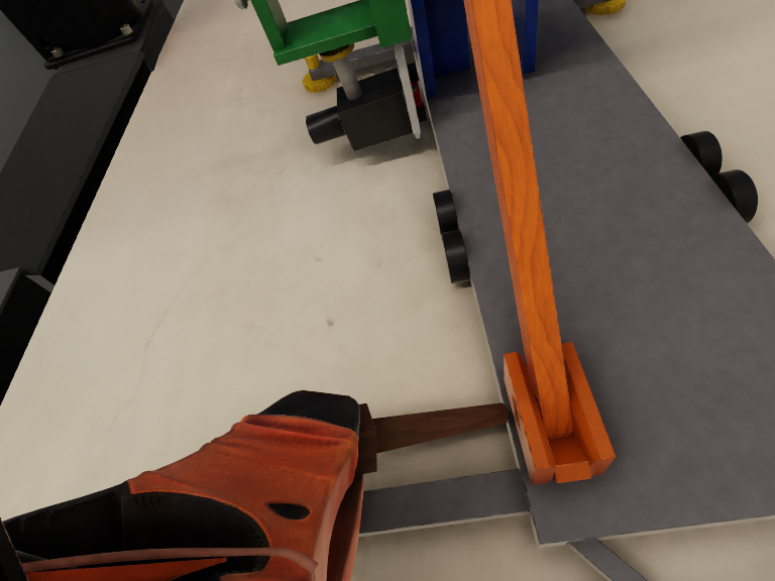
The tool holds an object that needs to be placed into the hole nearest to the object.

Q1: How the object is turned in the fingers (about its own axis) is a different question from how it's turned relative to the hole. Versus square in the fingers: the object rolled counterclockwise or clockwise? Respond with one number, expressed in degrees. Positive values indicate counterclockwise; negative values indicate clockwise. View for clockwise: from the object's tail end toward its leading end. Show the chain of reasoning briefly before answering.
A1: Across its leading end, its midline runs from [504, 419] to [505, 405]
Square in the fingers, that would run from [504, 419] to [505, 405]
So it's rolled about 0°
Final answer: 0
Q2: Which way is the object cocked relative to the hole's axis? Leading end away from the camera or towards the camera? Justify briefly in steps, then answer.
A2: If it were straight, the object would be seen about 86° from end-on
It's seen about 65° from end-on
Its tail end leans 86 - 65 = 21° towards the camera, so its leading end points away from the camera
Final answer: Away
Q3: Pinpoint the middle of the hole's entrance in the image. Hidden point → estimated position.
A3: [516, 411]
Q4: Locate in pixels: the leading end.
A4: [505, 412]
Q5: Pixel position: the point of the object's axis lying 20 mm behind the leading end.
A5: [440, 424]
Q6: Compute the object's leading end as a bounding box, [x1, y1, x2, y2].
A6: [501, 401, 509, 423]
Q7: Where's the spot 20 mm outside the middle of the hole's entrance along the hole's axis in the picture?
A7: [449, 423]
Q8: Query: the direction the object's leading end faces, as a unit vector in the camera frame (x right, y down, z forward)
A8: [0.97, -0.10, 0.22]
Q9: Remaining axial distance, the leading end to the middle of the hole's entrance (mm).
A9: 3.3 mm
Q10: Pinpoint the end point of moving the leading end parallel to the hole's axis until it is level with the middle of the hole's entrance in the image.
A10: [516, 410]
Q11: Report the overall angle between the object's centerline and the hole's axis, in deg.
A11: 21
